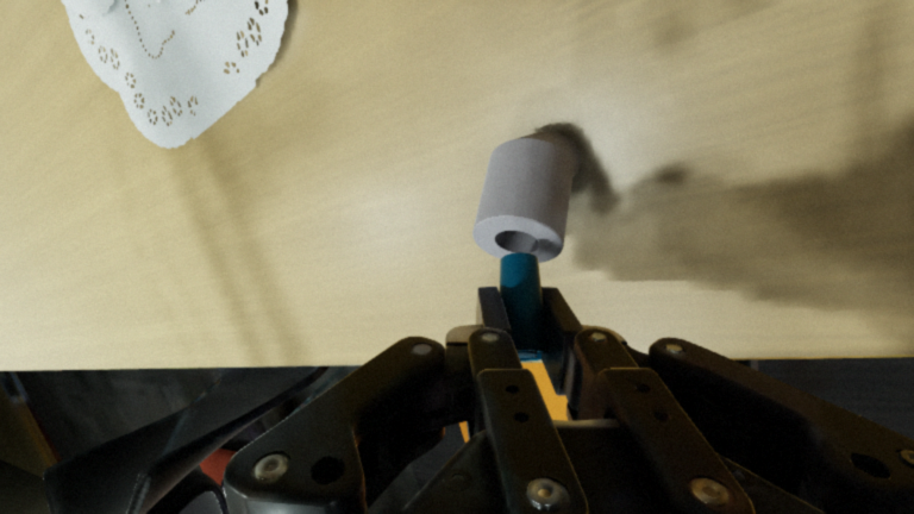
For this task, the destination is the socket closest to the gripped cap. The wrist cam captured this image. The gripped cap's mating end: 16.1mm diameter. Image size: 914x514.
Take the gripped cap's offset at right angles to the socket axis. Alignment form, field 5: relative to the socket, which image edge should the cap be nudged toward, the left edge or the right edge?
Left edge
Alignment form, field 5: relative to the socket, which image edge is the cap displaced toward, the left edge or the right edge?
Right edge
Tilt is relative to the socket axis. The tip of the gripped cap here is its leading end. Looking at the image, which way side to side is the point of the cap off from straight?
Left
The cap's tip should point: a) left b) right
b
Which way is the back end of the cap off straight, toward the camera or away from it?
Away from the camera, by 3°.
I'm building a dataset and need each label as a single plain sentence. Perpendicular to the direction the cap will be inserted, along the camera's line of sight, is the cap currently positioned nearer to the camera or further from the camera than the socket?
It is positioned nearer to the camera.
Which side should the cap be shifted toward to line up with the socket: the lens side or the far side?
the far side
